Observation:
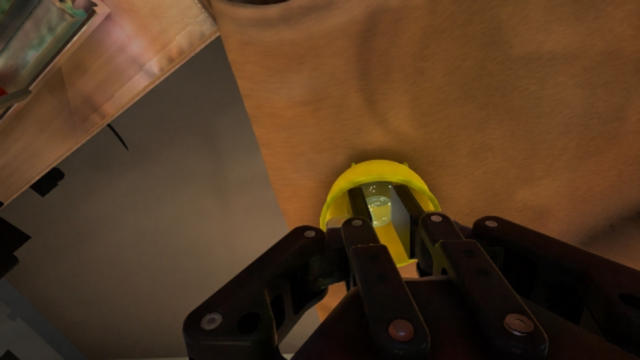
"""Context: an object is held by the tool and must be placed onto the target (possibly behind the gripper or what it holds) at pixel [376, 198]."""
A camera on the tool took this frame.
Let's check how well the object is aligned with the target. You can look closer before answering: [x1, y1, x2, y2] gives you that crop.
[340, 160, 440, 260]
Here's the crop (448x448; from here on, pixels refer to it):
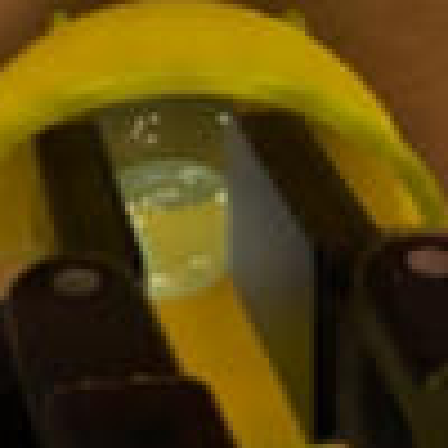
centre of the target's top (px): [164, 170]
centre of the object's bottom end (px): [156, 216]
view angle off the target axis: 36°
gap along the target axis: 5.6 mm
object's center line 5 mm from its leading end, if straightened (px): [159, 242]
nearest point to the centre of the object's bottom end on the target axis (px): [167, 197]
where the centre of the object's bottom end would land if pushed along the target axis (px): [154, 189]

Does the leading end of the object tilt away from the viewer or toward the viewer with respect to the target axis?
toward

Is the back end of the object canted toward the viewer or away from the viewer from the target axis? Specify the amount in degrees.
away, 5°

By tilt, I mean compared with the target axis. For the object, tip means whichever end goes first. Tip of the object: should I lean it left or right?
Right.

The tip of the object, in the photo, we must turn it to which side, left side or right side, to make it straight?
right

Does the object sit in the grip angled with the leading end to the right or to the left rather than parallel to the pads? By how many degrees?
left, 1°

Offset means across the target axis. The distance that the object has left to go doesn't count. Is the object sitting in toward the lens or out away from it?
out

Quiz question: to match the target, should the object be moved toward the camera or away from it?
Toward it
